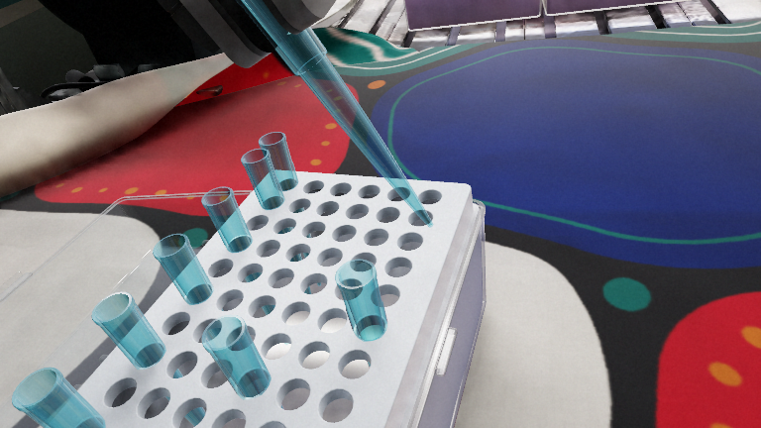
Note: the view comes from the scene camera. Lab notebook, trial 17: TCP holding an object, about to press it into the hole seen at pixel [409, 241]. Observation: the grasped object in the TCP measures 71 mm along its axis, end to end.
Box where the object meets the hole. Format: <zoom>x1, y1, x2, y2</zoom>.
<zoom>340, 90, 550, 300</zoom>
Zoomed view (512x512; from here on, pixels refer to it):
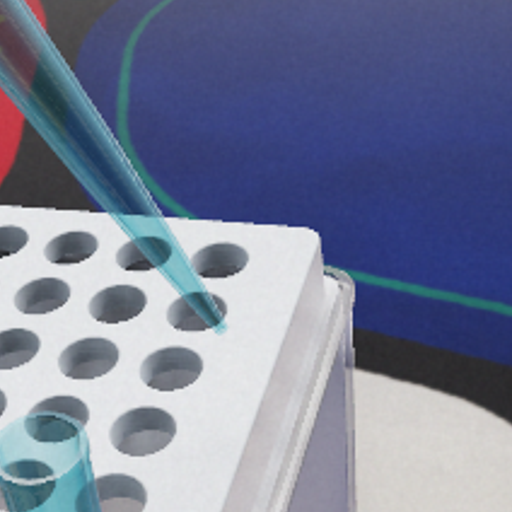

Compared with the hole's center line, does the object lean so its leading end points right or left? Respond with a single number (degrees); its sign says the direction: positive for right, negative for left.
+24

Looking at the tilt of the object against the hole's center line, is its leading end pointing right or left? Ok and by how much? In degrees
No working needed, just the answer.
right, 24°

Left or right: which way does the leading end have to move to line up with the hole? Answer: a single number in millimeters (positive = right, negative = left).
-6.5

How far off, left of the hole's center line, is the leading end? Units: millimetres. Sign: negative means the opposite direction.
-6.5

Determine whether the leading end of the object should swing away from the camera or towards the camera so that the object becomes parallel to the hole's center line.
away

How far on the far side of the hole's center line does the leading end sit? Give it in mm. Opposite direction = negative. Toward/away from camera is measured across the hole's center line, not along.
-5.6

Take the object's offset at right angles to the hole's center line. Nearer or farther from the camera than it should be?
nearer
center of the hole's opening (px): [170, 367]
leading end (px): [222, 330]
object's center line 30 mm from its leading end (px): [68, 123]
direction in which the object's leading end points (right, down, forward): [0.55, 0.68, 0.48]
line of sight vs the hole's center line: 48°
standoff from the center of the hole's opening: 9.2 mm
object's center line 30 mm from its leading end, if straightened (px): [189, 89]
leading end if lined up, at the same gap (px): [160, 307]
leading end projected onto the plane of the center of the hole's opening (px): [231, 391]
